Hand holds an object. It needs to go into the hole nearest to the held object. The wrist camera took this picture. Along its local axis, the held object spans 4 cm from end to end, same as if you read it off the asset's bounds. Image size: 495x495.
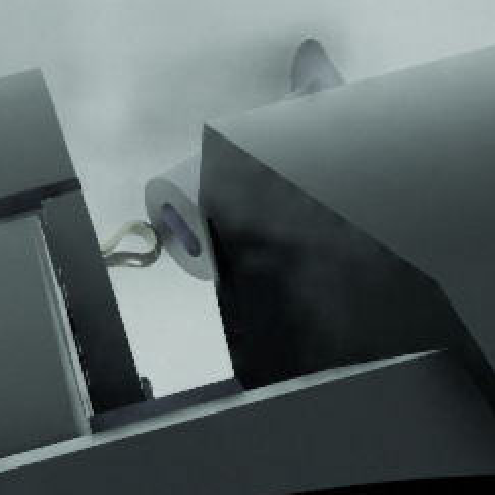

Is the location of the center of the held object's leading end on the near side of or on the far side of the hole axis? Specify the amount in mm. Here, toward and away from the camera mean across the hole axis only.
far side, 6.6 mm
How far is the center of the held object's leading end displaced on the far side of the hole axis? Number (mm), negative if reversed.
+6.6
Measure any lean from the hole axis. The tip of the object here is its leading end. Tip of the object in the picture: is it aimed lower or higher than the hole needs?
lower
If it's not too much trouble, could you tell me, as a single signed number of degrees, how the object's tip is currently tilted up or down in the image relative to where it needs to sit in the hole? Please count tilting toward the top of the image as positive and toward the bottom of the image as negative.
-10°
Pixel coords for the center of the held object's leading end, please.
(159, 235)
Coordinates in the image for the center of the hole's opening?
(180, 229)
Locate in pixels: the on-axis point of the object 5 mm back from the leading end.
(126, 248)
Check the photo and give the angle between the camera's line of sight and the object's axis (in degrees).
66°
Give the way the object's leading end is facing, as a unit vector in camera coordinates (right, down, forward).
[0.87, -0.28, 0.39]
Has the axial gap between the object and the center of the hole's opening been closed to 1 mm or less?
yes
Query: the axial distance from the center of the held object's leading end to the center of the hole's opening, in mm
0.1 mm
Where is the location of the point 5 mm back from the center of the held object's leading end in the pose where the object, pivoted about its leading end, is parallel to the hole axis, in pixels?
(129, 254)
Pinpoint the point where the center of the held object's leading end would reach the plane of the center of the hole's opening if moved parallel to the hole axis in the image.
(159, 235)
